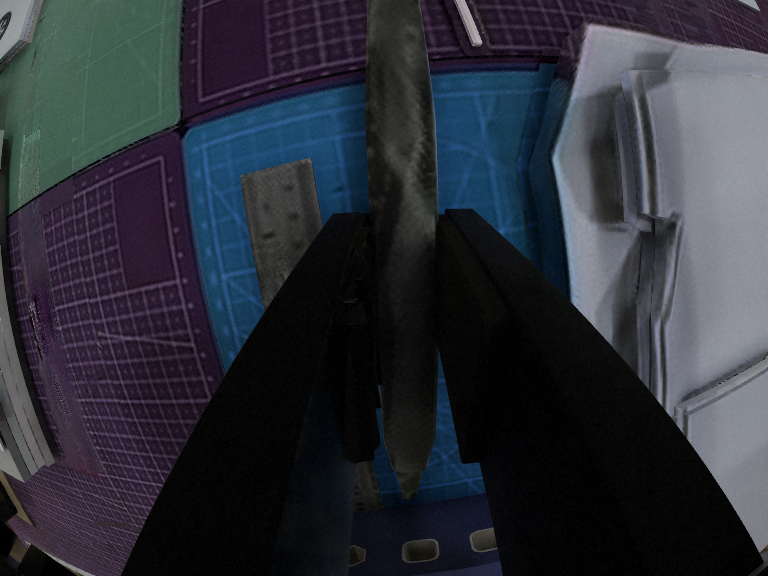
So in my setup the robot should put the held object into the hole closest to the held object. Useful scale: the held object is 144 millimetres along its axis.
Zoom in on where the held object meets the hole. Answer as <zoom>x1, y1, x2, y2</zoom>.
<zoom>280, 336, 520, 576</zoom>
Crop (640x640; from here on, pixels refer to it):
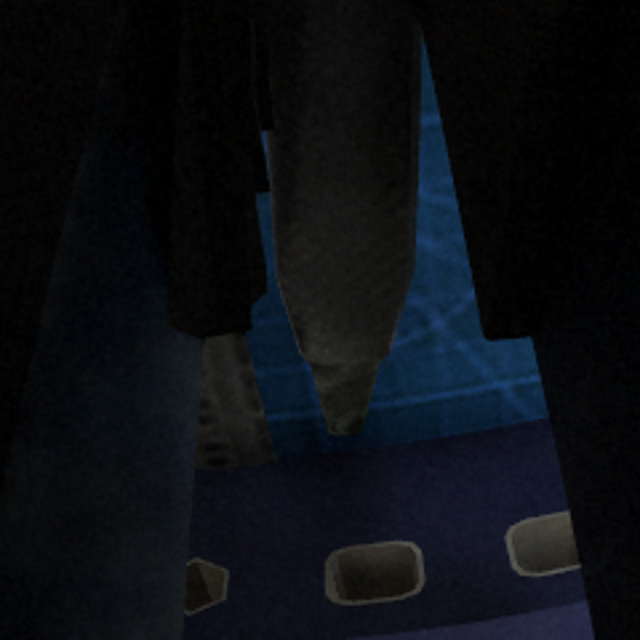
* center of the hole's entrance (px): [374, 572]
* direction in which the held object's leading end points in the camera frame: [0.05, 0.96, 0.29]
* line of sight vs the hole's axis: 38.0 degrees
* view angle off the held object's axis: 38.5 degrees
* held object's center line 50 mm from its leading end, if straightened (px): [274, 59]
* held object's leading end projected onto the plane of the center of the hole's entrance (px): [374, 582]

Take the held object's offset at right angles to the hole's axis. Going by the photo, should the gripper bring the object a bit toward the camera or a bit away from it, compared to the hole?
A bit away from the camera, 1.9 mm.

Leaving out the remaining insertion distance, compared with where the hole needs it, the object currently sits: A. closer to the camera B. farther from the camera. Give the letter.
A

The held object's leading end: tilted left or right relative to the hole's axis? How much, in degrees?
left, 6.3 degrees

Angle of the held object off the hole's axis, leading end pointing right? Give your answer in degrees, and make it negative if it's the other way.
-6.3

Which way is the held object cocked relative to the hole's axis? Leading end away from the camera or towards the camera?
away

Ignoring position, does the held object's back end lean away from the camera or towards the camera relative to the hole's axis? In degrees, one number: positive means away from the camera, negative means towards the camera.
-8.7
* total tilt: 10.7 degrees
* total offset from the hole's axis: 0.0019 m
